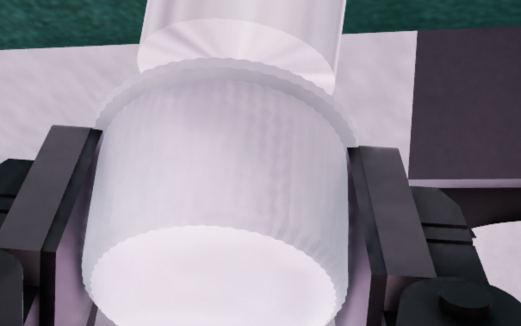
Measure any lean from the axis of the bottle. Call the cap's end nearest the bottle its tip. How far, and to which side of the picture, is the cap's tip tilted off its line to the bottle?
3.4° to the left

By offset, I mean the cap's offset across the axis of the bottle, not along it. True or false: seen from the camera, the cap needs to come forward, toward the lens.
True

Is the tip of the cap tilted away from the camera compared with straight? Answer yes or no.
yes

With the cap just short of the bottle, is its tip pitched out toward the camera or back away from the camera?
Back away from the camera
